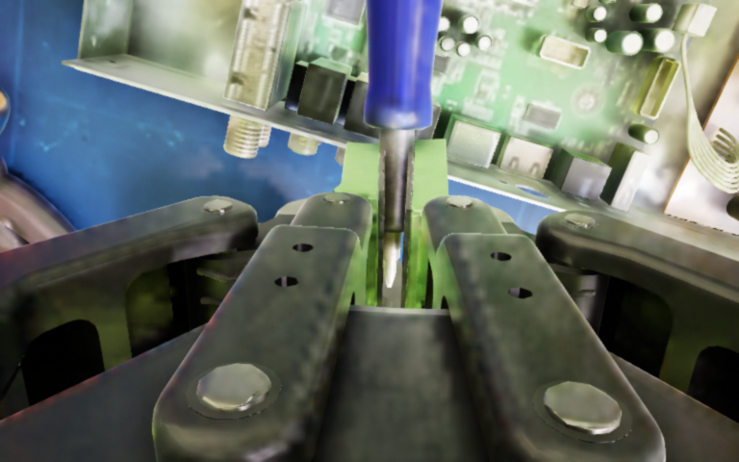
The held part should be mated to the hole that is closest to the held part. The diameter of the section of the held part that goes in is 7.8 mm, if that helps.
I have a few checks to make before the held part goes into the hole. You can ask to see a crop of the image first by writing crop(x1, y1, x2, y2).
crop(290, 150, 490, 350)
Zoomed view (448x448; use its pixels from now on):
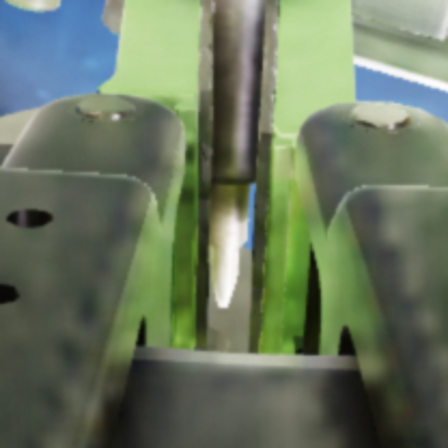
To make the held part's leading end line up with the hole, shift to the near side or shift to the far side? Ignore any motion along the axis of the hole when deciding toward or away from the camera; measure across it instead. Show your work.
Leading end at (222, 306), hole at (186, 342)
Gap along the axis ≈ 5.0 mm
Pushed straight in, it lands at (220, 347)
Its miss has a component of 3.3 px to the near side
Scale that way ≈ 4.18 px/mm
Offset = 3.3 / 4.18 = 0.8 mm
So: Far side
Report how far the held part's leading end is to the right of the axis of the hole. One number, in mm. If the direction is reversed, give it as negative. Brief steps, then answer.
Leading end at (222, 306), hole at (186, 342)
Gap along the axis ≈ 5.0 mm
Pushed straight in, it lands at (220, 347)
Its miss has a component of 34.5 px right
Scale that way ≈ 9.2 px/mm
Offset = 34.5 / 9.2 = 3.8 mm
So: 3.8
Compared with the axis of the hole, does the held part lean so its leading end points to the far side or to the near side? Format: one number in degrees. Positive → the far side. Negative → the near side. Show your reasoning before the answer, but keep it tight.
If it were straight, the held part would be seen about 65° from end-on
It's seen about 72° from end-on
Its tail end leans 72 - 65 = 7° to the far side, so its leading end points to the near side
So: -7
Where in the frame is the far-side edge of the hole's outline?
(187, 323)
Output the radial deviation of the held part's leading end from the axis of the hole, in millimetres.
3.8 mm
